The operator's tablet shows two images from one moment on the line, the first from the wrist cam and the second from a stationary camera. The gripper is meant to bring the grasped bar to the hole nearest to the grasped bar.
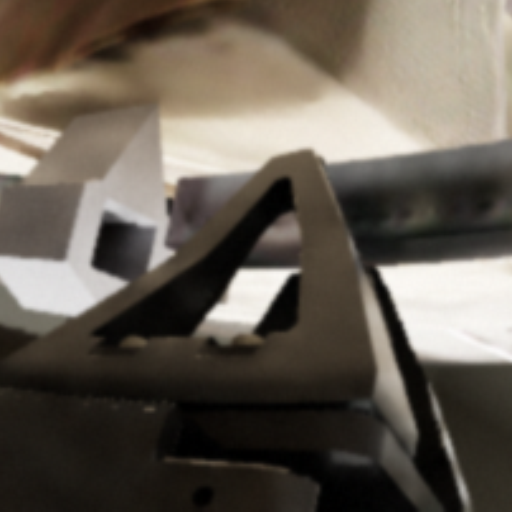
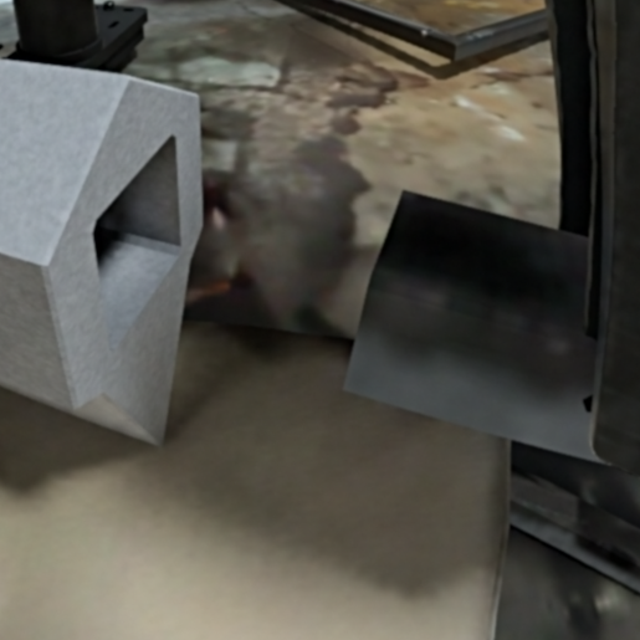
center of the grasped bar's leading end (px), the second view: (375, 288)
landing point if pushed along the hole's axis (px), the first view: (115, 225)
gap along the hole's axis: 30.5 mm
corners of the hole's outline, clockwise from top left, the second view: (175, 129), (181, 252), (110, 355), (91, 225)
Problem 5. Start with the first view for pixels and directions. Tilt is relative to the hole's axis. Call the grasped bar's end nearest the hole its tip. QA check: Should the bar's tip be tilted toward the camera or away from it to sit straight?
The tip should be tilted 3° away from the camera.
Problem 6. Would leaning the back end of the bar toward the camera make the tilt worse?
No
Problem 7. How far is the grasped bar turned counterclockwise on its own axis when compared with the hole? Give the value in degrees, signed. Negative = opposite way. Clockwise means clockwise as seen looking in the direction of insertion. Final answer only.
-1
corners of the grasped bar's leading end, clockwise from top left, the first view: (178, 175), (222, 204), (210, 270), (163, 246)
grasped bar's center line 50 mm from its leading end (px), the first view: (373, 214)
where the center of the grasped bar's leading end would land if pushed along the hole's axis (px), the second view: (163, 238)
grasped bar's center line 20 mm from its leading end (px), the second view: (519, 328)
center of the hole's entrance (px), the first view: (125, 244)
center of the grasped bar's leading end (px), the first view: (195, 224)
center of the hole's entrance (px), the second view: (143, 241)
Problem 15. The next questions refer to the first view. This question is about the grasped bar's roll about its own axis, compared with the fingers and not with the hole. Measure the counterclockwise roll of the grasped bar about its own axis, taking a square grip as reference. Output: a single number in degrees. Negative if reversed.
21
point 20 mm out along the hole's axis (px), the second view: (289, 276)
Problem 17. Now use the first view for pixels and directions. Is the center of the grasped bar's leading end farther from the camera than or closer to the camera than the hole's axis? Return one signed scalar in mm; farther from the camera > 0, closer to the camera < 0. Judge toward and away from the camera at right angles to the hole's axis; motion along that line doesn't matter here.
-4.3
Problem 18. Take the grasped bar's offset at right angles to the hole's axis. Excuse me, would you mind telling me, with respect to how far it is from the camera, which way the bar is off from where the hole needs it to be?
Too near the camera
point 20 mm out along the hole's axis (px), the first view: (176, 244)
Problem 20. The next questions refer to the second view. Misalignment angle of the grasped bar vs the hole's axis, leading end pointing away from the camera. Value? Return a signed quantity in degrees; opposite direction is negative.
1
